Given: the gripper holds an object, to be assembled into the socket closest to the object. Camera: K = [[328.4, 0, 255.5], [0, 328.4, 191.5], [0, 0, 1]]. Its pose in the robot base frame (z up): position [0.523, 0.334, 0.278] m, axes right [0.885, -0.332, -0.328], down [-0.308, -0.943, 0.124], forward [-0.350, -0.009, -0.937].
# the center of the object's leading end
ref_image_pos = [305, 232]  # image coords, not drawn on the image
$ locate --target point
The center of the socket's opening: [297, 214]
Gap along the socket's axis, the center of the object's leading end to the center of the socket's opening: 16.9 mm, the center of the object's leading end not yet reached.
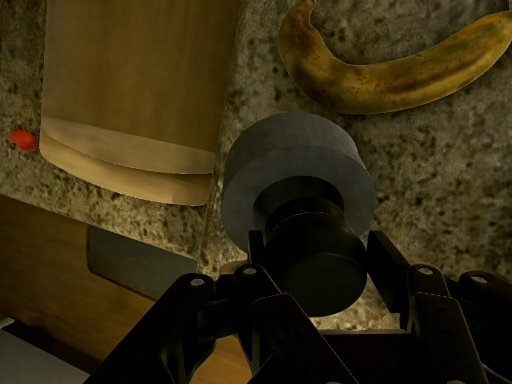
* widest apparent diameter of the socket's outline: 93 px
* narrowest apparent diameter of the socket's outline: 70 px
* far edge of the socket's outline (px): [304, 245]
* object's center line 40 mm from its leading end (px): [318, 283]
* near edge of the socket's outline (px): [290, 176]
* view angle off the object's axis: 38.2°
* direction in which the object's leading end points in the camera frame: [-0.02, -0.50, 0.86]
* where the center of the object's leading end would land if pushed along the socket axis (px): [301, 212]
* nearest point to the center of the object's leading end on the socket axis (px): [301, 233]

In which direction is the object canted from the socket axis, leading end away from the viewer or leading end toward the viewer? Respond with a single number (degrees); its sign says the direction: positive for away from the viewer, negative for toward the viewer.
6.4

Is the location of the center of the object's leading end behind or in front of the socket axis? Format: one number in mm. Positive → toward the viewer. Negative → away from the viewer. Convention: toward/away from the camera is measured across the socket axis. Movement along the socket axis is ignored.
0

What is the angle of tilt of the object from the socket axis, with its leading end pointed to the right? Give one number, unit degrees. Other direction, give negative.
-1.4

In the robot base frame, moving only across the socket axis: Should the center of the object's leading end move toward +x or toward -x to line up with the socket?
-x

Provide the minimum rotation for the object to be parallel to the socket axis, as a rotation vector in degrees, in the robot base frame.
[6, -2, -2]

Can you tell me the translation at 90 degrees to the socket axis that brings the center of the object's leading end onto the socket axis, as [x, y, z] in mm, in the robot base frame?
[-2.5, 0.0, 0.4]
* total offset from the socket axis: 3 mm
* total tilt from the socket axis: 6.6°
